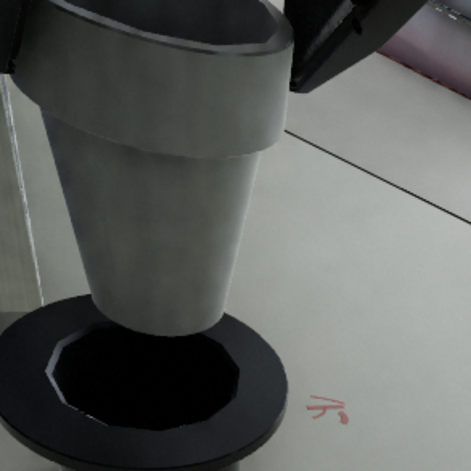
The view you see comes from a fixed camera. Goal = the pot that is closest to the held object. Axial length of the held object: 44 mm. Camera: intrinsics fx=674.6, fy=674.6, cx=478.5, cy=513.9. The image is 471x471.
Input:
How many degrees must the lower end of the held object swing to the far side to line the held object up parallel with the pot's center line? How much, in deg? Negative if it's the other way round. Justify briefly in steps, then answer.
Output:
If it were straight, the held object would be seen about 56° from end-on
It's seen about 55° from end-on
Its top leans 56 - 55 = 1° to the near side, so its lower end points to the far side
Final answer: -1
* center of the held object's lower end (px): (160, 299)
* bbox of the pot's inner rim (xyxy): [51, 320, 236, 427]
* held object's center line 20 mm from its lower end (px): (158, 182)
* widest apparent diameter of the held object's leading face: 136 px
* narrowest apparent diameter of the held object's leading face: 72 px
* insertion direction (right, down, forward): [-0.30, 0.64, 0.71]
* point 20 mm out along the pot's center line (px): (142, 273)
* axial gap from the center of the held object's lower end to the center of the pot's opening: 16.3 mm
